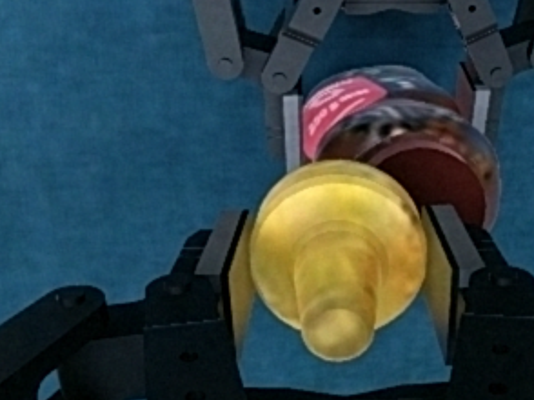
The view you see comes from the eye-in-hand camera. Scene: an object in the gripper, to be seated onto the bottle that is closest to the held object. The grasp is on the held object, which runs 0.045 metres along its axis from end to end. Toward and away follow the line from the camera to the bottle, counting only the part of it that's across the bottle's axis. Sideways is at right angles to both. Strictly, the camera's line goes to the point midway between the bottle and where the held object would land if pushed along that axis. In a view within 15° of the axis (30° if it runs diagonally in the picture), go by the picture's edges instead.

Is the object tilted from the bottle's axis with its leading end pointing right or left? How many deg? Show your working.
Leading end at (337, 239)
30 mm back along its center line: (338, 291)
If it were straight, that would be at (347, 291)
The difference has a component of 7.9 px left
At about 4.83 px/mm, that's 7.9 / 4.83 = 1.6 mm
Its back end leans asin(1.6 / 30) = 3° that way, so its leading end points right
Final answer: 3° right

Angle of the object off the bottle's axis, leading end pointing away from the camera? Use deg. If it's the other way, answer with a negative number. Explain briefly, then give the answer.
Leading end at (337, 239)
30 mm back along its center line: (338, 291)
If it were straight, that would be at (347, 291)
The difference has a component of 3.1 px toward the camera
At about 4.32 px/mm, that's 3.1 / 4.32 = 0.7 mm
Its back end leans asin(0.7 / 30) = 1° that way, so its leading end points away from the camera
Final answer: 1
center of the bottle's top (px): (420, 213)
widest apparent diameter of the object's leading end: 166 px
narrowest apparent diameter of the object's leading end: 154 px
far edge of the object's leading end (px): (365, 309)
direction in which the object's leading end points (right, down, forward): [0.00, -0.14, 0.99]
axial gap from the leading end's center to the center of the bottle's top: 12.5 mm
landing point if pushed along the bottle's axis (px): (334, 222)
